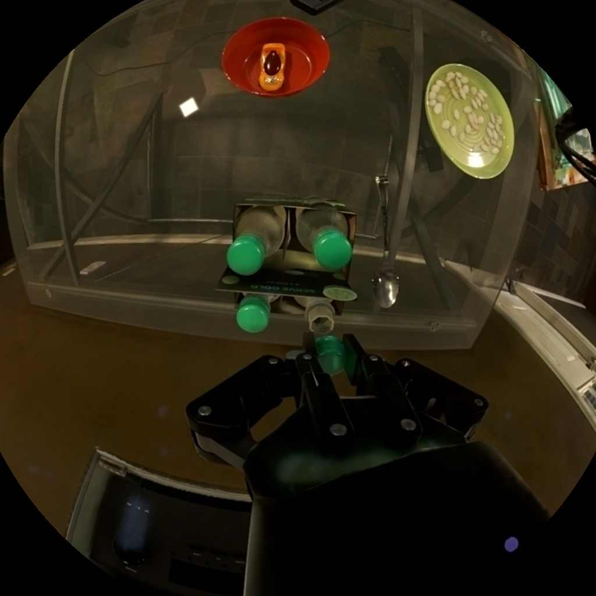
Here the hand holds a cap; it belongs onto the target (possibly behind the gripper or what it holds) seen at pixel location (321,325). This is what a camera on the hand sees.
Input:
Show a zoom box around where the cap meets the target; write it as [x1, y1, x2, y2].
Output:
[280, 290, 380, 390]
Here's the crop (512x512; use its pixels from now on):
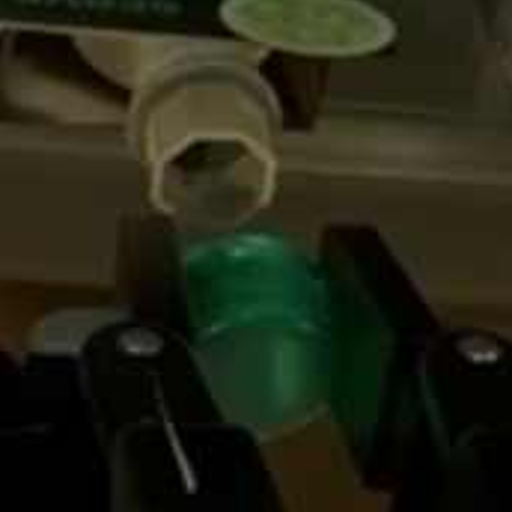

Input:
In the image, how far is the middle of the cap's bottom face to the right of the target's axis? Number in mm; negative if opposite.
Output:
0.6

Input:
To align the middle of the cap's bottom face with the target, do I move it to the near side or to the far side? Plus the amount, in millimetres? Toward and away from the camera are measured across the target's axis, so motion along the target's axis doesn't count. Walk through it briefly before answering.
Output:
Leading end at (237, 301), target at (213, 182)
Gap along the axis ≈ 20.9 mm
Pushed straight on, it lands at (222, 211)
Its miss has a component of 30.3 px to the far side
Scale that way ≈ 4.97 px/mm
Offset = 30.3 / 4.97 = 6.1 mm
Final answer: near side, 6.1 mm

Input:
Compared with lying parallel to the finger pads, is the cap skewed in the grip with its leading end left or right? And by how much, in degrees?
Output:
left, 1 deg
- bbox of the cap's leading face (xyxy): [150, 232, 323, 363]
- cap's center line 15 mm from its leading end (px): (250, 373)
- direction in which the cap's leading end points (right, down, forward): [-0.01, -0.48, 0.88]
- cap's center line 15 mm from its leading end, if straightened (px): (250, 375)
